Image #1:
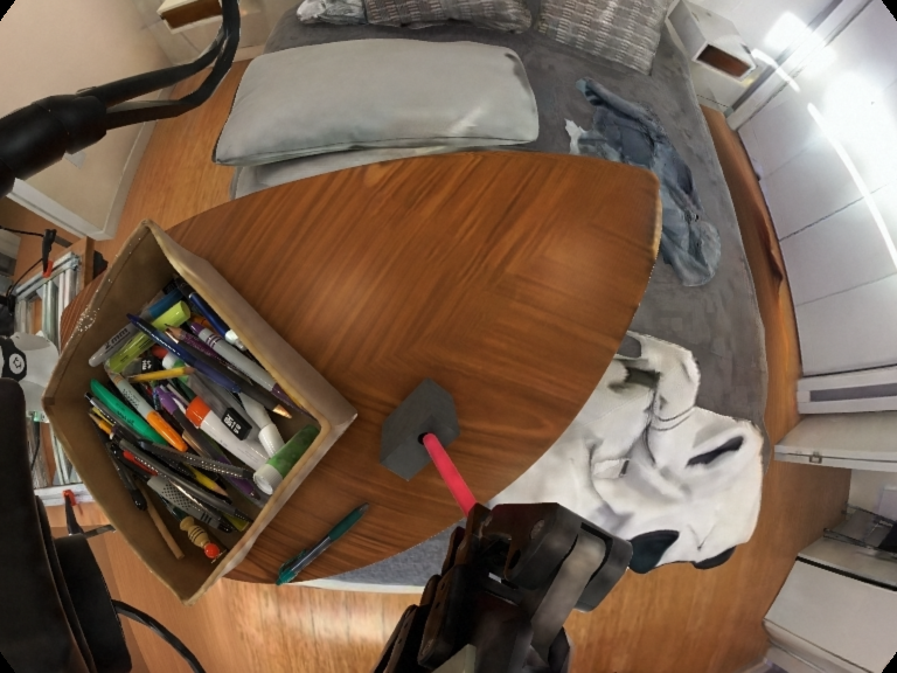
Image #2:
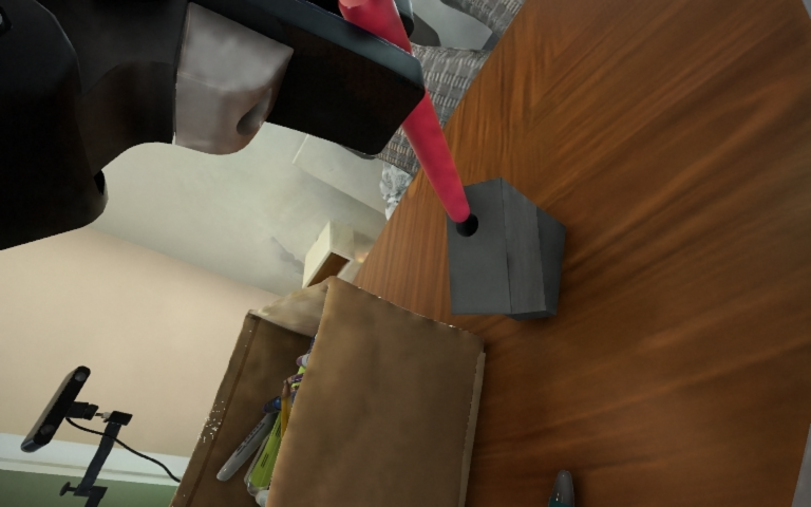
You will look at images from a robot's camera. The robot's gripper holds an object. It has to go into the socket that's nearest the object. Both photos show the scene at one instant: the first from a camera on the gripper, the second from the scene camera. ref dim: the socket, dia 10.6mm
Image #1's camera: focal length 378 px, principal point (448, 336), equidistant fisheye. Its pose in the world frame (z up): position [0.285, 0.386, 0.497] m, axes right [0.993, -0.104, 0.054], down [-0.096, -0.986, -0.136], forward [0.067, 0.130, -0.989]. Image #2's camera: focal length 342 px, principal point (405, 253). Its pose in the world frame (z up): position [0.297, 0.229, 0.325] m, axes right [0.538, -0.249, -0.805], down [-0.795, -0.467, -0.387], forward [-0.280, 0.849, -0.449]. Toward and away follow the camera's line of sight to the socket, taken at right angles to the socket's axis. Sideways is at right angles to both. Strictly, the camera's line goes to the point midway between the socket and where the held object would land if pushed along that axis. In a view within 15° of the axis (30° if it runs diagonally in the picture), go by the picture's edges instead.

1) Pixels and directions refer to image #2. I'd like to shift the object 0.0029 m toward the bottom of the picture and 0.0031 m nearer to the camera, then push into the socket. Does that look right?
Not yet. Tilt the object's rear end 16° toward the bottom of the picture and 11° further from the camera, pivoting on its leading end. Then make that move, and guide it straight in.
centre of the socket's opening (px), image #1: (425, 438)
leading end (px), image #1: (428, 437)
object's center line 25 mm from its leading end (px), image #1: (443, 462)
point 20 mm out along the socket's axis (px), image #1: (426, 457)
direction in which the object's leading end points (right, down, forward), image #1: [-0.40, -0.43, 0.81]
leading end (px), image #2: (460, 214)
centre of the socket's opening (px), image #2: (467, 224)
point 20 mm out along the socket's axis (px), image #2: (444, 215)
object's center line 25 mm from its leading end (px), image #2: (448, 188)
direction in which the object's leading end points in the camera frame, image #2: [0.31, 0.27, 0.91]
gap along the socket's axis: 0.0032 m
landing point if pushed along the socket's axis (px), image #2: (463, 216)
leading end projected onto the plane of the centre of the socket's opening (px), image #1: (427, 434)
